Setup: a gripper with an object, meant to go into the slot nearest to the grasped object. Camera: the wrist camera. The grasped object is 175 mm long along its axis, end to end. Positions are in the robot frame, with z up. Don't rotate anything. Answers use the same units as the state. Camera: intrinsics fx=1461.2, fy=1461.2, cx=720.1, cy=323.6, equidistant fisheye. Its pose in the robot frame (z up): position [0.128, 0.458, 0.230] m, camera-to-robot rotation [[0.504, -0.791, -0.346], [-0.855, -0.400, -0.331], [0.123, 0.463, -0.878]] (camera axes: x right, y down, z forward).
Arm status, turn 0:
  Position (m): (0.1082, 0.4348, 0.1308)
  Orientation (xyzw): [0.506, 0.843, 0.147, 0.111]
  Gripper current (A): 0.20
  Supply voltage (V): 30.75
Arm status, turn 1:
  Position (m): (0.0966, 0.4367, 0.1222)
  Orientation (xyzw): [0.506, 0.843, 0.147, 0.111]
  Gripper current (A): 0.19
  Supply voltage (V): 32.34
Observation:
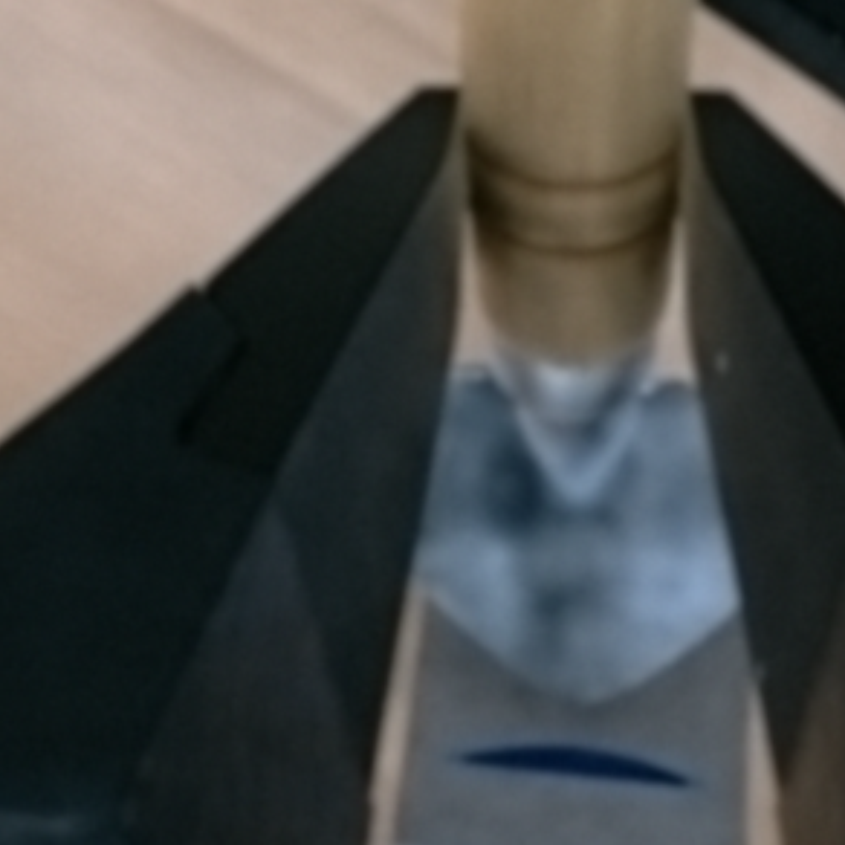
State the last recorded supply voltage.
32.34 V

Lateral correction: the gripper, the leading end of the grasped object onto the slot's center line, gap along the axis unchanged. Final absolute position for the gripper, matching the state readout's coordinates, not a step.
(0.0958, 0.4356, 0.1250)
